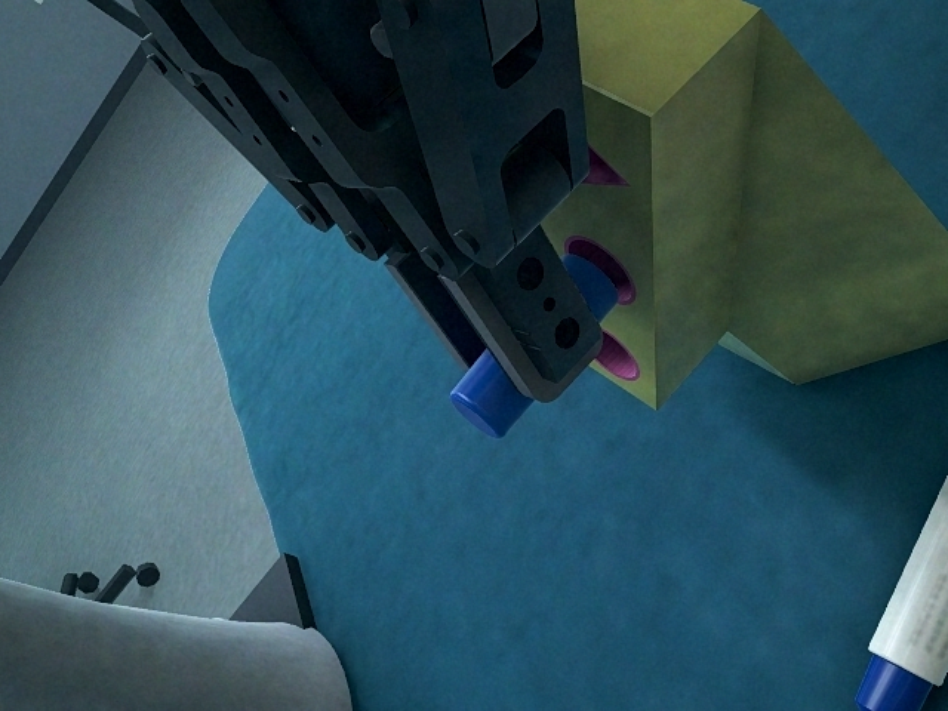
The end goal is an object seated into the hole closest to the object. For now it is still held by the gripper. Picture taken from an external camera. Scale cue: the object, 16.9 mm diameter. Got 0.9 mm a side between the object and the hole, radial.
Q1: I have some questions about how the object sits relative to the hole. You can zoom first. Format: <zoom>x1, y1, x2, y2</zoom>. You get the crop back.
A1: <zoom>400, 160, 690, 450</zoom>
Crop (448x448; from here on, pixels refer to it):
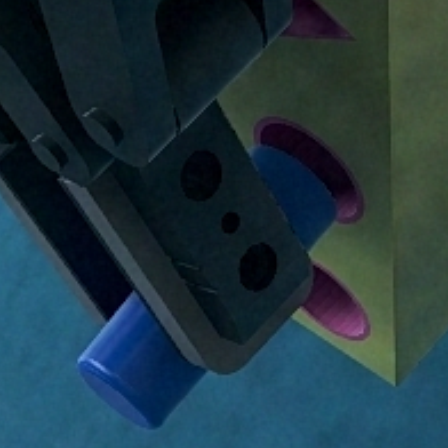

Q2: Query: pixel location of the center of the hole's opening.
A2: (308, 171)

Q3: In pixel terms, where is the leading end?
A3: (292, 183)

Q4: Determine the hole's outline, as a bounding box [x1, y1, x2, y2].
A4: [259, 123, 357, 217]

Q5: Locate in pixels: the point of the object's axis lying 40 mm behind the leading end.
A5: (126, 384)

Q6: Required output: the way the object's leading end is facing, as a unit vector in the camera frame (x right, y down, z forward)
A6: [0.63, -0.74, 0.24]

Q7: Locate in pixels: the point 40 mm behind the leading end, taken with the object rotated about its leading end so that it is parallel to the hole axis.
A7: (114, 369)

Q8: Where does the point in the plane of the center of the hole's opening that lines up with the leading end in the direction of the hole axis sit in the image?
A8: (306, 169)

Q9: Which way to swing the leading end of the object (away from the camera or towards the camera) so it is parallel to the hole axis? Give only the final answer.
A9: Away

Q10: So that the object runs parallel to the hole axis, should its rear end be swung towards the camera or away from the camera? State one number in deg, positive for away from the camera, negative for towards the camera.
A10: -3

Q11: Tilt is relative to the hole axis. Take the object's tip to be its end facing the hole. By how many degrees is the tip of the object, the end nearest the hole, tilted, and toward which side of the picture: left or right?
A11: 4° to the left

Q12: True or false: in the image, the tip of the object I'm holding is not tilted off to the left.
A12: False

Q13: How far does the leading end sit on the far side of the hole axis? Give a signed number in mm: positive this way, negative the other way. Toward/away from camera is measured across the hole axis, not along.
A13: -0.2

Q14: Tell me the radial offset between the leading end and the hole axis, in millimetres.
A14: 0.4 mm
